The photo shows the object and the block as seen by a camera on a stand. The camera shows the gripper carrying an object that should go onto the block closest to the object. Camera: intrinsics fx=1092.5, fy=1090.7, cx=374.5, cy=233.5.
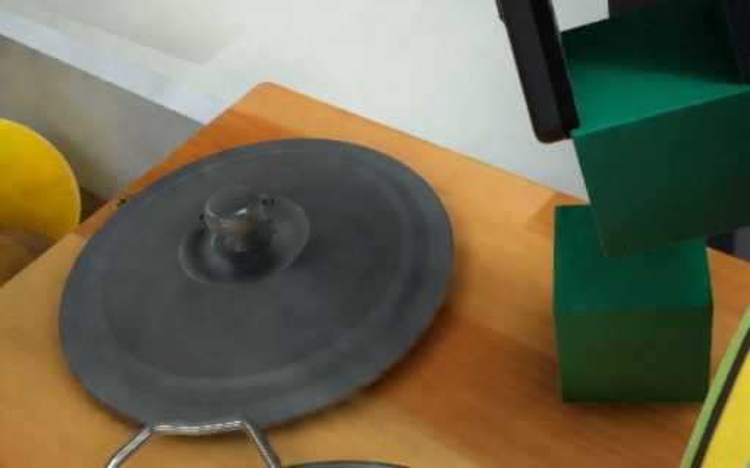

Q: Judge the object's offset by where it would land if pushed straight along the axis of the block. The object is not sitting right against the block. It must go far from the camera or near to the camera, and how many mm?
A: Far from the camera, by 1.0 mm.

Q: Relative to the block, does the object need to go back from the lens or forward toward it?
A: Back from the lens, 1.0 mm.

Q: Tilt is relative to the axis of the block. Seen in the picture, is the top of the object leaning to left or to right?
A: left

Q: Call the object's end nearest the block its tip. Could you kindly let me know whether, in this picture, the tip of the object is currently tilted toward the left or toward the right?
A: The tip is tilted toward the right.

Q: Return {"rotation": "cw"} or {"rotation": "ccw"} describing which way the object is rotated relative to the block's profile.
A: {"rotation": "ccw"}

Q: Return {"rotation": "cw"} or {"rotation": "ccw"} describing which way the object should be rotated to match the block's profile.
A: {"rotation": "cw"}

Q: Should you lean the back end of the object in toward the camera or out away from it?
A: away

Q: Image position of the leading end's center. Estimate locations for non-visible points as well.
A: (674, 185)

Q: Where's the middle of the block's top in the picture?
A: (629, 252)

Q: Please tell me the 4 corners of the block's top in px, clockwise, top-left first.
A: (553, 204), (701, 197), (714, 306), (552, 310)

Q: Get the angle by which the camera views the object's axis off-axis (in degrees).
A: 46°

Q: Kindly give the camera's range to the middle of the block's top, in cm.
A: 21.9 cm

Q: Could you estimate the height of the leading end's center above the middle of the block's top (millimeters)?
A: 18.3 mm

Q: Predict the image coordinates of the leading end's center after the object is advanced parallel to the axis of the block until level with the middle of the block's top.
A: (672, 256)

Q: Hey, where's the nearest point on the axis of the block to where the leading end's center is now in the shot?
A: (627, 182)
